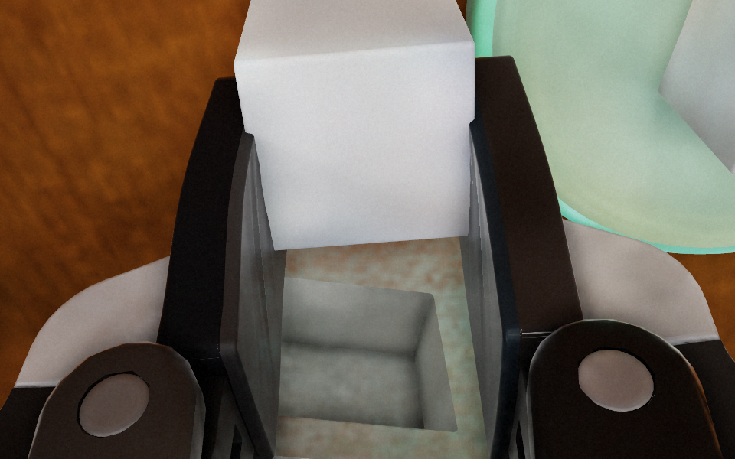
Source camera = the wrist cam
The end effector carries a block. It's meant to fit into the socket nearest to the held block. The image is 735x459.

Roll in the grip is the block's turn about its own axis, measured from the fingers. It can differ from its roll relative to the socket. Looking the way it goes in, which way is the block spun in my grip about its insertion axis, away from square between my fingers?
Counterclockwise

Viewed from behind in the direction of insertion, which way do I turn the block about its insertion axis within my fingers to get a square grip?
Clockwise

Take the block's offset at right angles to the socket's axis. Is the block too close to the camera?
No.

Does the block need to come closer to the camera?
Yes.

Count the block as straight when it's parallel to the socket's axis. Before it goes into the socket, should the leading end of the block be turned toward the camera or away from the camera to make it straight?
toward

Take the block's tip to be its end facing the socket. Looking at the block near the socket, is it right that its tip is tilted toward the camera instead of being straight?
No

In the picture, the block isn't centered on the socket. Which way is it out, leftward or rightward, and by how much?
Leftward, 3.4 mm

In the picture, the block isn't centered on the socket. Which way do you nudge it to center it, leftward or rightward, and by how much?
Rightward, 3.4 mm

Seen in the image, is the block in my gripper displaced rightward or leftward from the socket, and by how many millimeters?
Leftward, 3.4 mm

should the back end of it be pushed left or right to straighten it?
right

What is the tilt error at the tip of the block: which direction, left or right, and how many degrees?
Right, 14°
